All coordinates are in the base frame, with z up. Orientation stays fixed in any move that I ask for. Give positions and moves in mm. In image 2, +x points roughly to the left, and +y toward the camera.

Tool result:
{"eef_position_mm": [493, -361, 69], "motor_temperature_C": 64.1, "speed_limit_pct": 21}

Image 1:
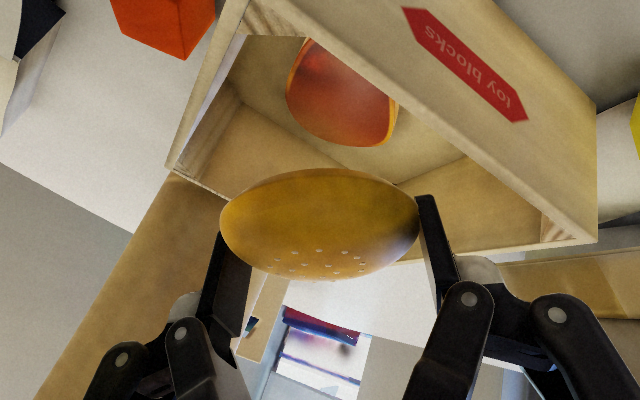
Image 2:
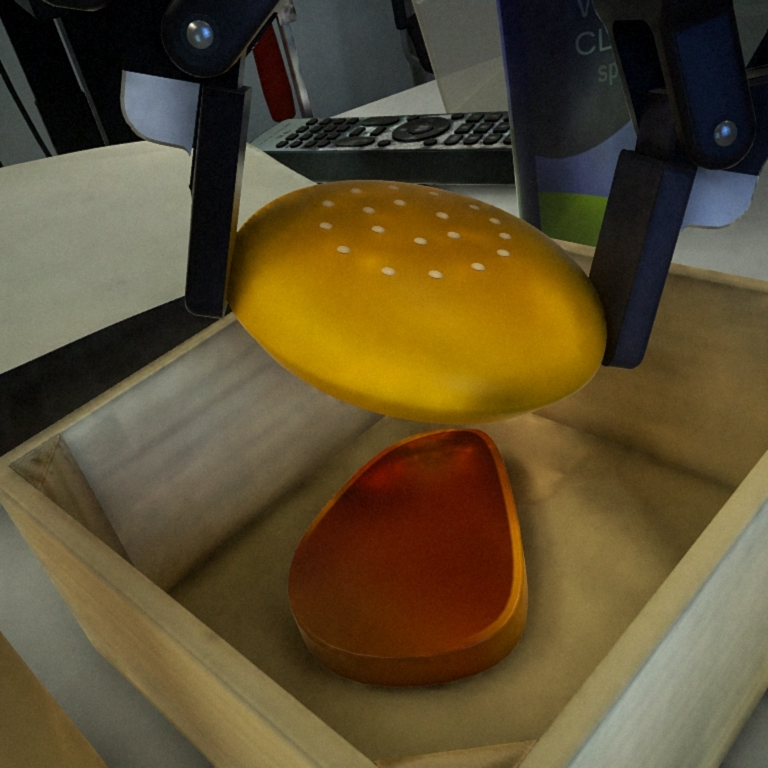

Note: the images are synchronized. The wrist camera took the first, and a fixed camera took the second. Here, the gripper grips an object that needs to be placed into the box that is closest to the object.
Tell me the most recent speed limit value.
21%
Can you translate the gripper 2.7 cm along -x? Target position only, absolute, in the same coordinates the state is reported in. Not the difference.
[466, -361, 69]
